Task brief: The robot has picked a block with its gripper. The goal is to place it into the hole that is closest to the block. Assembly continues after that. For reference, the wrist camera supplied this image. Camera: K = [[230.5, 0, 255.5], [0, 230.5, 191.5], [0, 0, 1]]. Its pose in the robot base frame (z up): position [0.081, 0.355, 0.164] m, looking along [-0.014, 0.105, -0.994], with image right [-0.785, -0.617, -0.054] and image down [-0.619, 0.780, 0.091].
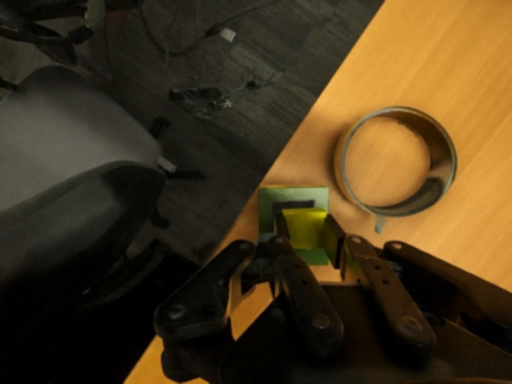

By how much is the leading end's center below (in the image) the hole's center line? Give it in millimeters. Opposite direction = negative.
2.9

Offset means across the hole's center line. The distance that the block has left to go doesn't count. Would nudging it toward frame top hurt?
No

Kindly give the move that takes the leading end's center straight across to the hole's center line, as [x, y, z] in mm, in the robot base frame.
[6.3, 1.2, 0.0]

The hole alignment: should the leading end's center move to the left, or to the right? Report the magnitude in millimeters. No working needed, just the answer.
5.7 mm left

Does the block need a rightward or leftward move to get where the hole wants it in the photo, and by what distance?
Leftward, 5.7 mm

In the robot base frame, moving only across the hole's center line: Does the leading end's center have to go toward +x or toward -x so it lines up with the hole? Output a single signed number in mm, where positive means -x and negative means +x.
-6.3

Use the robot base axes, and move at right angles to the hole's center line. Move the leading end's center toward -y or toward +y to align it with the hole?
+y

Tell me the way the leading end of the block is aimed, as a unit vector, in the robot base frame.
[0.08, -0.03, -1.00]

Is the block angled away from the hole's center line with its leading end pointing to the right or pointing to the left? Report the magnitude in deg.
2 degrees left

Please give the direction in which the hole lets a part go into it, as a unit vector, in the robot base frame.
[0.00, 0.00, -1.00]
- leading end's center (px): (300, 224)
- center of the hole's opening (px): (292, 219)
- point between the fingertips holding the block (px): (300, 225)
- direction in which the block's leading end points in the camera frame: [0.02, -0.16, 0.99]

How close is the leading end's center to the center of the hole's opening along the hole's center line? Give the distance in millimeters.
Can't tell exactly from nearly end-on: about 0 to 14 mm. A side view would help.
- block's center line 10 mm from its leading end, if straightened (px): (302, 227)
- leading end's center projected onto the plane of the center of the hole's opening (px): (299, 223)
